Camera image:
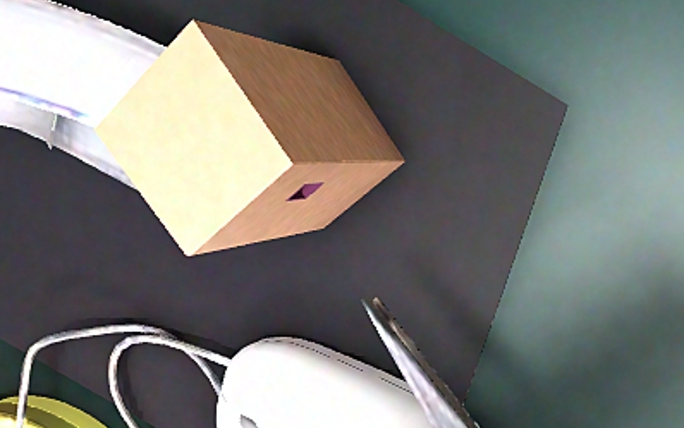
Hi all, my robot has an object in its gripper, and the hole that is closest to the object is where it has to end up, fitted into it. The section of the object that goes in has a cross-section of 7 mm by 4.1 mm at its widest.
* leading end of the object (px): [370, 298]
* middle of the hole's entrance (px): [305, 191]
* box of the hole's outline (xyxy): [287, 183, 322, 200]
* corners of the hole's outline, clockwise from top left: [287, 200], [304, 185], [322, 183], [306, 197]
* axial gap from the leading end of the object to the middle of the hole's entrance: 32.3 mm
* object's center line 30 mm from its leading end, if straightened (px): [434, 390]
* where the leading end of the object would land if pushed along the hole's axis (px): [297, 193]
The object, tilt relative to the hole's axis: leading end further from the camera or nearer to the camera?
further
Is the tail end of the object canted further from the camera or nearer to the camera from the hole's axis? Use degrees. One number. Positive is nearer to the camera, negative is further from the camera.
12
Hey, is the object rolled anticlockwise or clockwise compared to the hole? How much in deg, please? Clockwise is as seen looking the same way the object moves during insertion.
Hard to tell from this view: somewhere between 23° clockwise and 8° anticlockwise. A closer look or another angle would help.
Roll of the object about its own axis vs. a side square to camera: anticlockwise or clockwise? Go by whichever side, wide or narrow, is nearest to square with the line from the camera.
anticlockwise
